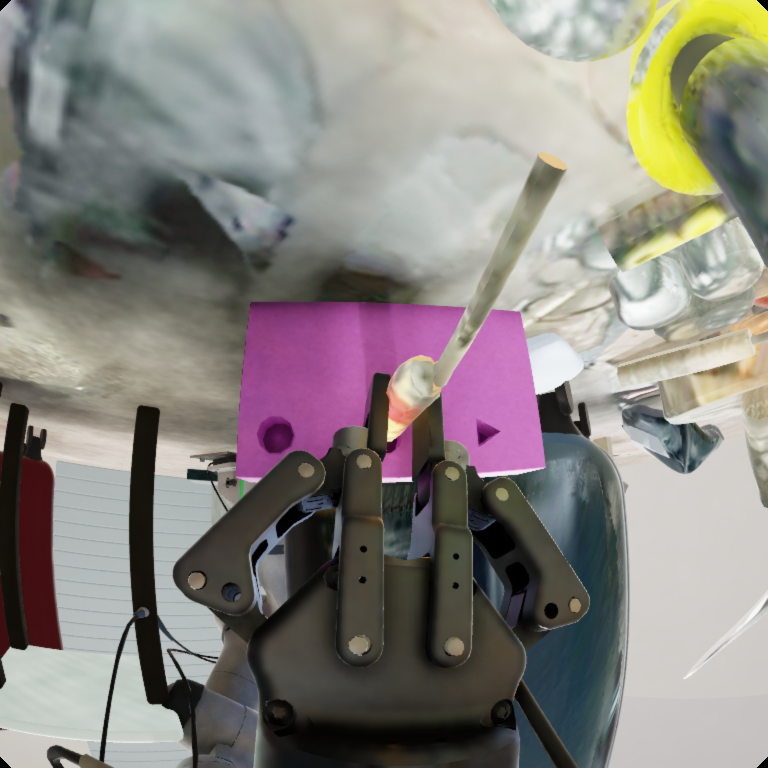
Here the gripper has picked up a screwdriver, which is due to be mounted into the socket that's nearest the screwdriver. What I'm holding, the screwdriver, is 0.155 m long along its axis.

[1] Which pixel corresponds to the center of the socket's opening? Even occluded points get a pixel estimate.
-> [384, 434]
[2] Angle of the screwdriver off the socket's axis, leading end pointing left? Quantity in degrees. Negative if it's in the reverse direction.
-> +2.1
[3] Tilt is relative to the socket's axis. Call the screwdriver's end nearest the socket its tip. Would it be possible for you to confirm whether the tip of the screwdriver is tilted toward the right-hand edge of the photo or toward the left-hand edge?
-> It is tilted toward the left-hand edge.
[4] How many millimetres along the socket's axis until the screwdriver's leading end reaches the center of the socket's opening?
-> Hard to tell from nearly end-on: about 0 to 18 mm. A side view would help.
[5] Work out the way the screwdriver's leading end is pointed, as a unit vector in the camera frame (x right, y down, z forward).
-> [-0.16, 0.37, 0.91]
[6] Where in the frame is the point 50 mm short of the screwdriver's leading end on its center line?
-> [406, 391]
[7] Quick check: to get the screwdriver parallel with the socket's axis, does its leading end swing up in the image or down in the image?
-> Up
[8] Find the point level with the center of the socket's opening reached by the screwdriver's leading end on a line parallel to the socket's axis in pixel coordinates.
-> [385, 426]
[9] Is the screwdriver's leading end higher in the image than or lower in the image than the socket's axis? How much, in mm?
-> Higher, 5 mm
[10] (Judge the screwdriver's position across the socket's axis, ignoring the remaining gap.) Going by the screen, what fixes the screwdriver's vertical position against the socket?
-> Bring it lower
